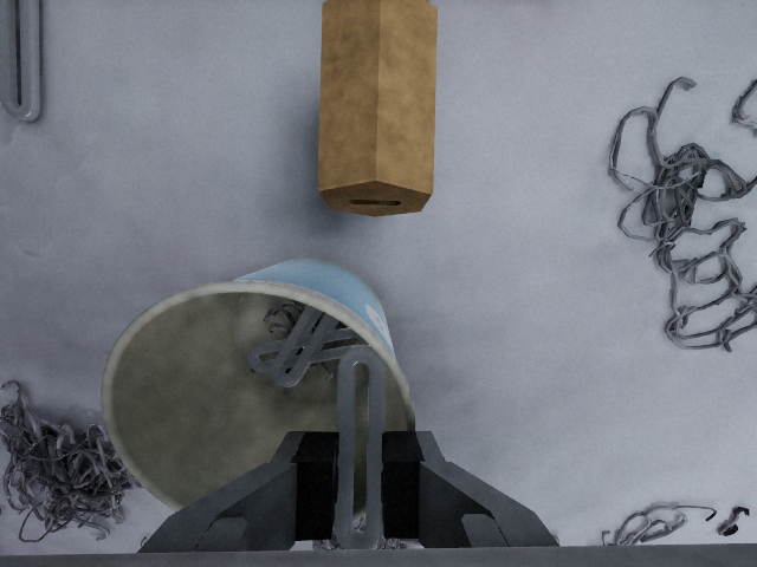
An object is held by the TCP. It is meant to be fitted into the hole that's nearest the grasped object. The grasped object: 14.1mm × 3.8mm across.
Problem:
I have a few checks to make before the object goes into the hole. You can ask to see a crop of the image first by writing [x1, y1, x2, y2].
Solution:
[110, 50, 550, 490]
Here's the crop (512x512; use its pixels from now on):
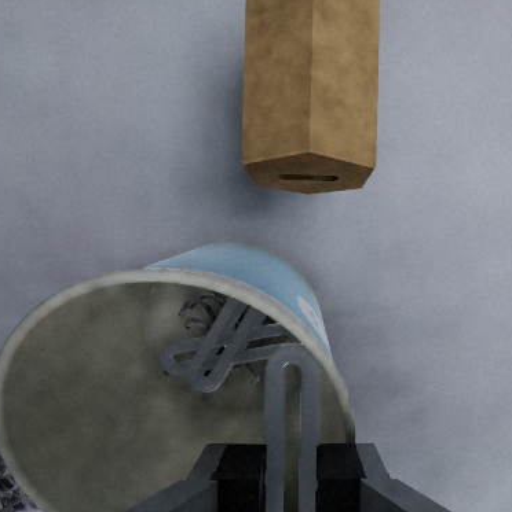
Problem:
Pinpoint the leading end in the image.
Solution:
(294, 343)
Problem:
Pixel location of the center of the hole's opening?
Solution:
(308, 177)
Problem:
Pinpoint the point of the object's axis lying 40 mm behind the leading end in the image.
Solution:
(290, 503)
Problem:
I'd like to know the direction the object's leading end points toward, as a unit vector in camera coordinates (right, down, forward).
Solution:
[0.02, -1.00, 0.02]
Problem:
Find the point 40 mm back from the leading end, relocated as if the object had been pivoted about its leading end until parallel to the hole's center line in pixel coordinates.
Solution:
(290, 502)
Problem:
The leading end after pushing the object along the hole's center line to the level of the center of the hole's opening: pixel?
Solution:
(298, 178)
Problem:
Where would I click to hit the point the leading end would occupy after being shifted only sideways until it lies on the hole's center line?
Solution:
(304, 343)
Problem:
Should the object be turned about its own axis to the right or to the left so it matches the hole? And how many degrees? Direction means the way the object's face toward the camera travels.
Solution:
right, 10°
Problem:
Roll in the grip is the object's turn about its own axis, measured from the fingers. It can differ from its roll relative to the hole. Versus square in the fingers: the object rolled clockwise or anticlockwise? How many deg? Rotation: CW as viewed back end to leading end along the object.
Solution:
anticlockwise, 11°
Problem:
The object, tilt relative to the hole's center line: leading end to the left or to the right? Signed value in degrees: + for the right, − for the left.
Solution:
0
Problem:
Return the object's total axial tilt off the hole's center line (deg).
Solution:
1°
